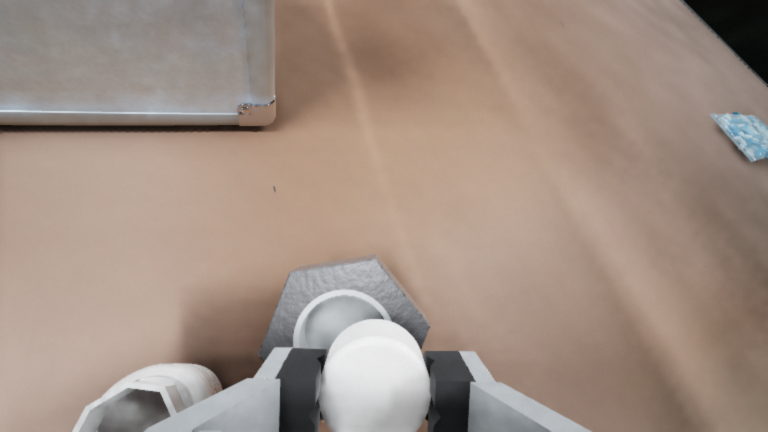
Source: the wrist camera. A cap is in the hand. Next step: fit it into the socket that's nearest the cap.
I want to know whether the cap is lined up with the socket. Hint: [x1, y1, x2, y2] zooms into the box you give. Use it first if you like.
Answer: [220, 162, 490, 432]
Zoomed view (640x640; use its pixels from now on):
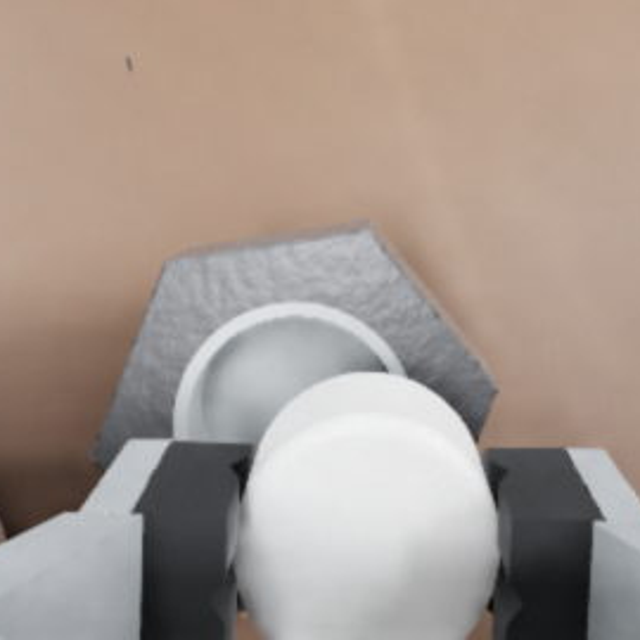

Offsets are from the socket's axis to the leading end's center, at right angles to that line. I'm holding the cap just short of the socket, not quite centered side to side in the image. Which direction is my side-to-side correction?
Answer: Leftward.

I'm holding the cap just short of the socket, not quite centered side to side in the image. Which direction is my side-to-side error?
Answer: Rightward.

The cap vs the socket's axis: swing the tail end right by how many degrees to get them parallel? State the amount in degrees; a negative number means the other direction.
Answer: -1
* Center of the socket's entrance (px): (294, 423)
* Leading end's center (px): (367, 485)
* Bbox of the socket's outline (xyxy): [187, 316, 401, 530]
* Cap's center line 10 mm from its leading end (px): (367, 531)
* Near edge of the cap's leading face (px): (385, 371)
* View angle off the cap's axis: 28 degrees
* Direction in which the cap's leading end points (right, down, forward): [-0.03, -0.01, 1.00]
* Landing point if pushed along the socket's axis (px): (369, 424)
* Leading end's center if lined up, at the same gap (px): (277, 484)
